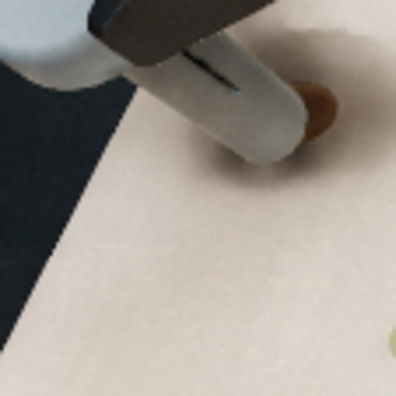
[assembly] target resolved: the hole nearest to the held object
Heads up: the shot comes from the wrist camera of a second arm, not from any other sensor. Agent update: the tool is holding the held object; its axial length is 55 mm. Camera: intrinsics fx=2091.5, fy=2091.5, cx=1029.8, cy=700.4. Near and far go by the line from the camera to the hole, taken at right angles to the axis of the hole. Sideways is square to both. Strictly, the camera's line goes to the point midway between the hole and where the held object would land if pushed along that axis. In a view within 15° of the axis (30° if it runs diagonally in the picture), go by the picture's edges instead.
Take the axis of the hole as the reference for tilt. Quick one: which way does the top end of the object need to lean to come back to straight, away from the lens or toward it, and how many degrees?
Away from the lens, 11°
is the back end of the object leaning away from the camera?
no
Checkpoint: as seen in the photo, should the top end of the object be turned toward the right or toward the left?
right
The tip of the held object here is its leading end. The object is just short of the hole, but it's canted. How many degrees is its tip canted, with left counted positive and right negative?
-21°
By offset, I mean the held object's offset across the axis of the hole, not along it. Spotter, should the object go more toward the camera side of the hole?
No
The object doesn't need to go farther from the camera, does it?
Yes, it does.
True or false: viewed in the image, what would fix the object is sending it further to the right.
True
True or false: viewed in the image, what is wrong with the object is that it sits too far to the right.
False
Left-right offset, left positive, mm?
4.2 mm
